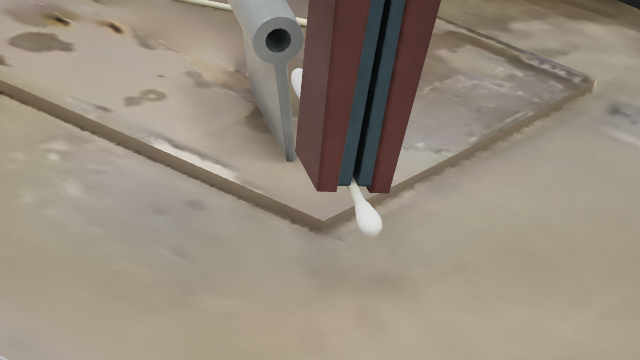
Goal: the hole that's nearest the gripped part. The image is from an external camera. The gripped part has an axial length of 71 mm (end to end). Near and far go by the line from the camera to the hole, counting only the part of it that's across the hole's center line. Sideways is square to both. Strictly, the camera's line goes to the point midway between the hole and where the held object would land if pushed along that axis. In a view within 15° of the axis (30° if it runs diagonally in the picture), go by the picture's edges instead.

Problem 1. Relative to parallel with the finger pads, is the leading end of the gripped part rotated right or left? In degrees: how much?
0°
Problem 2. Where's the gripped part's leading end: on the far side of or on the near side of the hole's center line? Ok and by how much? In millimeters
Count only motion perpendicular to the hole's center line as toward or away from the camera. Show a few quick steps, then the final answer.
Leading end at (296, 71), hole at (278, 40)
Gap along the axis ≈ 13.9 mm
Pushed straight in, it lands at (283, 47)
Its miss has a component of 8.2 px to the far side
Scale that way ≈ 3.75 px/mm
Offset = 8.2 / 3.75 = 2.2 mm
So: 2.2 mm to the far side
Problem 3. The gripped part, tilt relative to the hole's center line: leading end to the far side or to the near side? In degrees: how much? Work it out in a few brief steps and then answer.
If it were straight, the gripped part would be seen about 29° from end-on
It's seen about 31° from end-on
Its back end leans 31 - 29 = 2° to the far side, so its leading end points to the near side
So: 2° to the near side
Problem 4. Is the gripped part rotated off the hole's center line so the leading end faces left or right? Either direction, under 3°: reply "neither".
neither
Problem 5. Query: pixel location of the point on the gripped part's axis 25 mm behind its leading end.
(322, 124)
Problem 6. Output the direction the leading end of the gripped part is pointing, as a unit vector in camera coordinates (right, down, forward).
[-0.23, -0.50, 0.83]
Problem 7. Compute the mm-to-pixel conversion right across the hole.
4.2
